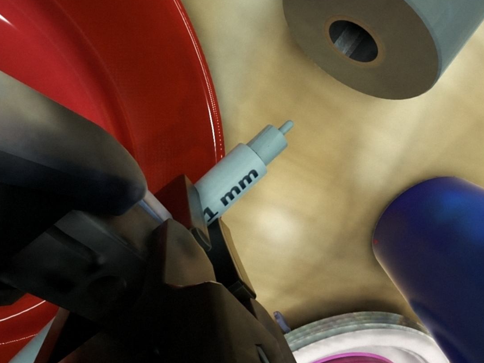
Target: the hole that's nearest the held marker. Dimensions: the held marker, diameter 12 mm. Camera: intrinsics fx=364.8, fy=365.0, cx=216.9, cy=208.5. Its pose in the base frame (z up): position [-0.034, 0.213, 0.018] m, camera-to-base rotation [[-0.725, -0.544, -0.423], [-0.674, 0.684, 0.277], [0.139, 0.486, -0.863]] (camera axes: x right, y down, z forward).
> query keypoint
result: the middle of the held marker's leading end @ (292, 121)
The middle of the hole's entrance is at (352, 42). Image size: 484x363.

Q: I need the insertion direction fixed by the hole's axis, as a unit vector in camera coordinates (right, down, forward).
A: [0.60, -0.80, -0.01]

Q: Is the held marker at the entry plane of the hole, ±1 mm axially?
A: No

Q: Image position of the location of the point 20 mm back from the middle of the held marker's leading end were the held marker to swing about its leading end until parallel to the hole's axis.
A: (251, 175)

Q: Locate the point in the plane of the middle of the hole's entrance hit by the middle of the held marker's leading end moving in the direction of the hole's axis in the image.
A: (345, 51)

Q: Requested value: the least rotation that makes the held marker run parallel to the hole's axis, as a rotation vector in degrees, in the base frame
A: [-2, -3, 11]

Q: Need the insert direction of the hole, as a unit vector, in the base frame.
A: [0.00, -0.96, -0.29]

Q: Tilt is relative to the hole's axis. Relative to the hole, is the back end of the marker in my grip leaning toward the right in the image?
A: No

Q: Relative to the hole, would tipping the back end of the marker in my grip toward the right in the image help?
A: Yes

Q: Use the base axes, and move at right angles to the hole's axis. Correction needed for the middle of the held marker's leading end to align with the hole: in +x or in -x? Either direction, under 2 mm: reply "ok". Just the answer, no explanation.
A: +x

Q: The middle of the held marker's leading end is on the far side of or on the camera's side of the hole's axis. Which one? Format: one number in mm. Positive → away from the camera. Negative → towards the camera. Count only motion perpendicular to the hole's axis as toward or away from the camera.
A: 5.8

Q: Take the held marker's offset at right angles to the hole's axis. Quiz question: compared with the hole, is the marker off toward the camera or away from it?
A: Away from it

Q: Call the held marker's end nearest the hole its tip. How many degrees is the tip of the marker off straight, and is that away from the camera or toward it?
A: 7°, away from the camera
